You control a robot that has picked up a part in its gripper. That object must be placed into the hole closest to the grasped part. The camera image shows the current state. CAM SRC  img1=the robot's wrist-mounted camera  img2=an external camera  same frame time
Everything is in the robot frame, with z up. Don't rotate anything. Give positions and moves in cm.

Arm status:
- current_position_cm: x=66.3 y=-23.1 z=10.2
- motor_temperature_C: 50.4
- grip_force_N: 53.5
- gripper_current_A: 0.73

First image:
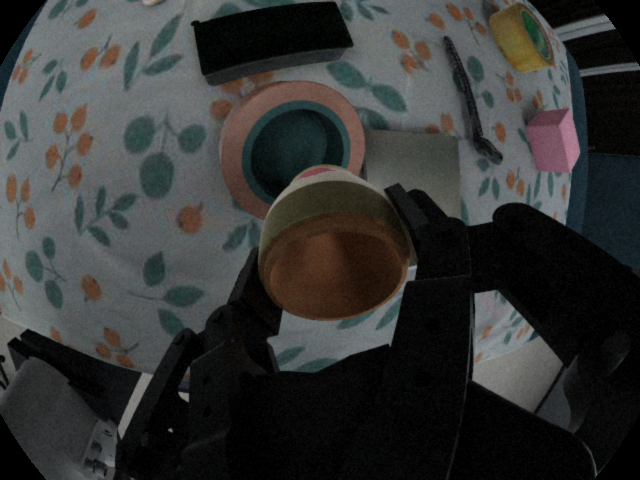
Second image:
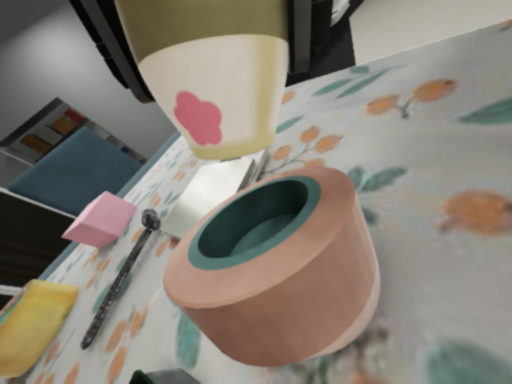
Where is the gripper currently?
x=66.3 y=-23.1 z=10.2
